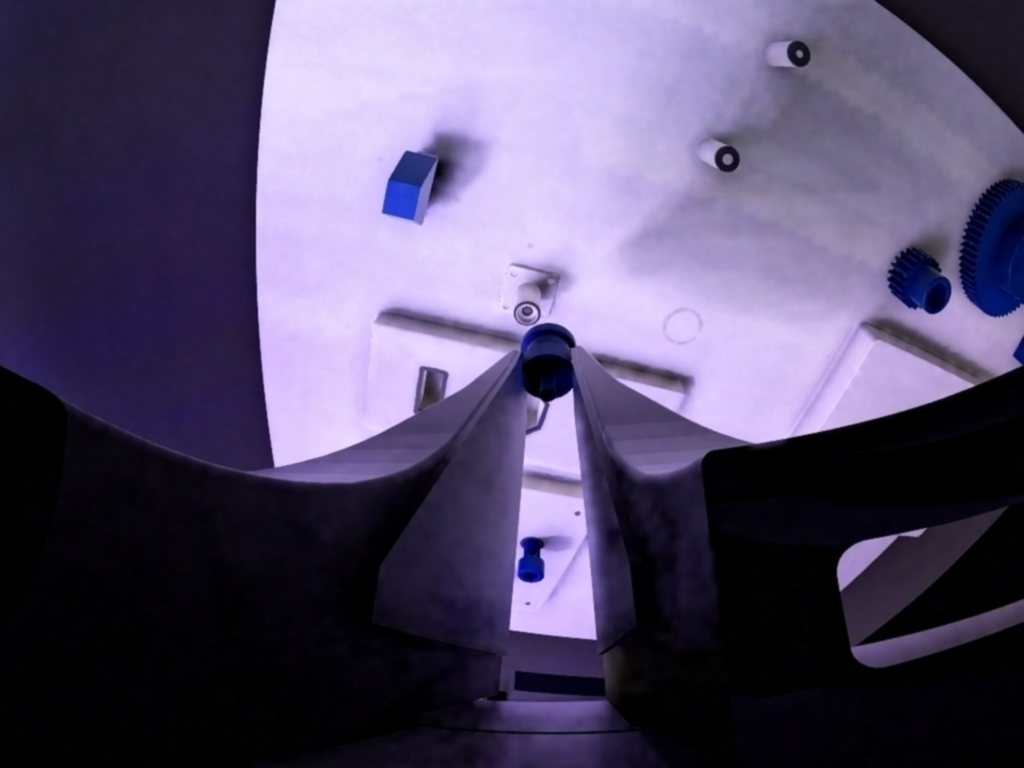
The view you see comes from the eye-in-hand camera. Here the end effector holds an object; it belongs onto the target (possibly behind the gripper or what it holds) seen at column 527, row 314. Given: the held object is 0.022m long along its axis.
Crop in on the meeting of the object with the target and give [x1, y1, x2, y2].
[450, 270, 610, 430]
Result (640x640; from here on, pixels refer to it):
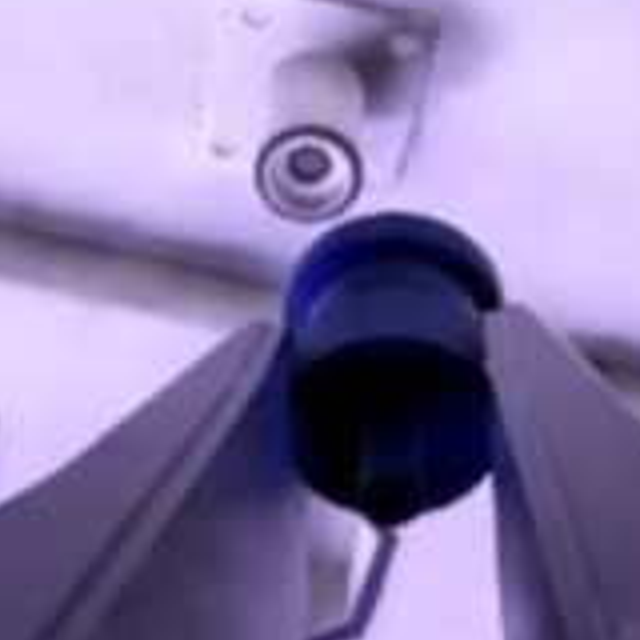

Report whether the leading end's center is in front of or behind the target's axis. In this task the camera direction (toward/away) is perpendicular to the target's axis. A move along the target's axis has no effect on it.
In front

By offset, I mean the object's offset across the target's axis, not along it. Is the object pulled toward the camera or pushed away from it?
pulled

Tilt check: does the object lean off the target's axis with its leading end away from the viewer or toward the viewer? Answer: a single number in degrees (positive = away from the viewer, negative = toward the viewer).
-1

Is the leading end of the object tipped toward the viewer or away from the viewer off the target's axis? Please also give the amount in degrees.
Toward, 1°
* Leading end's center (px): (394, 304)
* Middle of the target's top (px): (308, 177)
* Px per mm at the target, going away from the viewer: 11.5
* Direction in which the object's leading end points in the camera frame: [0.06, -0.59, 0.80]
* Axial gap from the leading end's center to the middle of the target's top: 23 mm
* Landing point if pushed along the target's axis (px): (390, 149)
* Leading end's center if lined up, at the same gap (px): (299, 334)
